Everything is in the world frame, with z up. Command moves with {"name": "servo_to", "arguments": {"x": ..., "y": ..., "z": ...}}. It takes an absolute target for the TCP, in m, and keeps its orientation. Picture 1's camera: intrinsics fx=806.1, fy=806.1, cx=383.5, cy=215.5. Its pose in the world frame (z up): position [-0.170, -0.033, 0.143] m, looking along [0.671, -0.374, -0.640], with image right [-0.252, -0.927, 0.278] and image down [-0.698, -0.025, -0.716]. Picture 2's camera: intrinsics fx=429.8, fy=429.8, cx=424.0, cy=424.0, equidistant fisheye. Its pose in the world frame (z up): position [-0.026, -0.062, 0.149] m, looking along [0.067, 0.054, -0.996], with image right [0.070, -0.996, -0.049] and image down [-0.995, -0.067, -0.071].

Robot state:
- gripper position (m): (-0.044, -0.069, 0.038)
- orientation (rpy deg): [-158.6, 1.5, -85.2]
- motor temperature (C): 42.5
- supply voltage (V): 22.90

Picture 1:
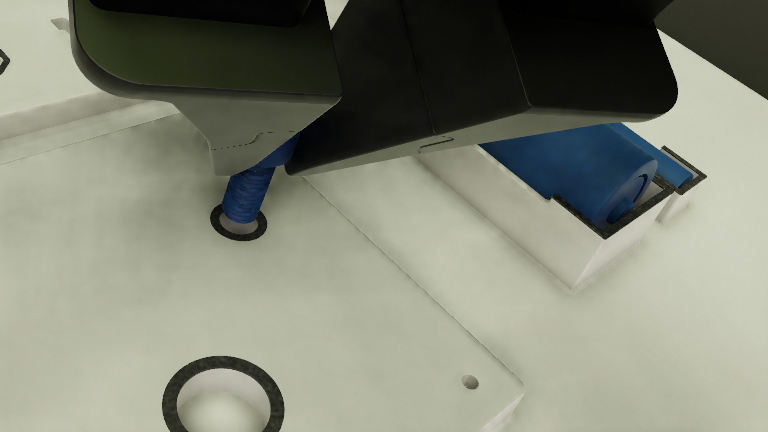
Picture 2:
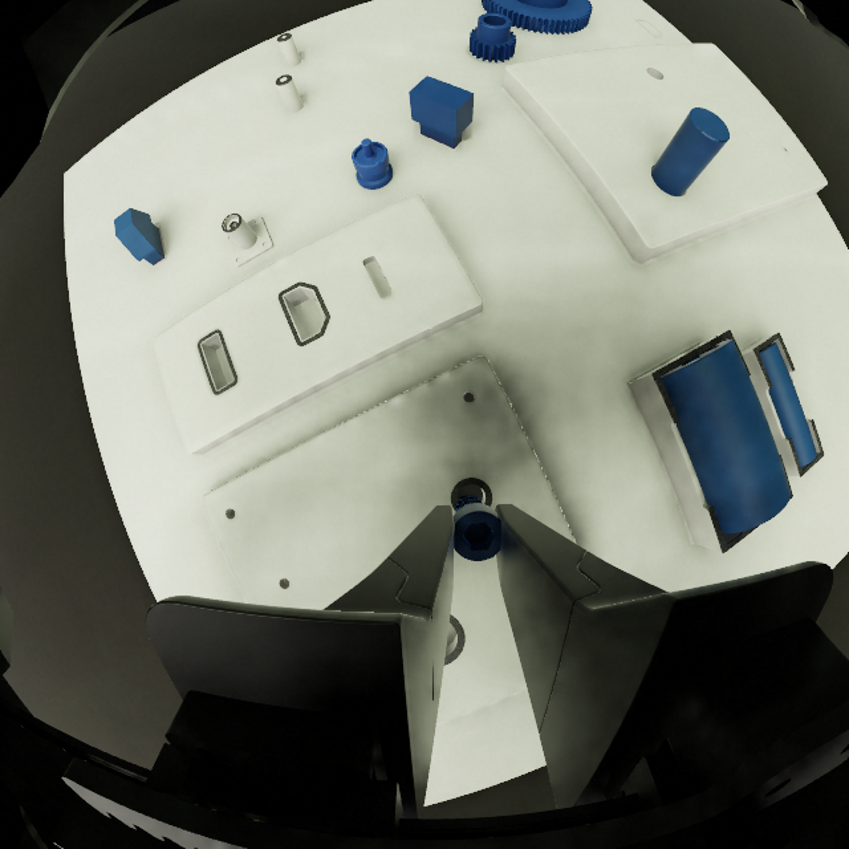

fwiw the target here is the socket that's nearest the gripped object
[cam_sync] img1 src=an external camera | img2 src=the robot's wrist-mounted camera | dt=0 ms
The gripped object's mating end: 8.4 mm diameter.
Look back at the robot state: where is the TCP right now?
(-0.044, -0.069, 0.038)
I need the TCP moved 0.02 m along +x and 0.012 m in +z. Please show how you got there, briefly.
Now at (-0.044, -0.069, 0.038)
Move by (0.020, 0.000, 0.012)
x: -0.044 + 0.020 = -0.024
y: -0.069 + 0.000 = -0.069
z: 0.038 + 0.012 = 0.050
So: {"name": "servo_to", "arguments": {"x": -0.024, "y": -0.069, "z": 0.050}}
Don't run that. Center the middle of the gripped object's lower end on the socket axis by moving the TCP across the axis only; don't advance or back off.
{"name": "servo_to", "arguments": {"x": -0.042, "y": -0.070, "z": 0.038}}
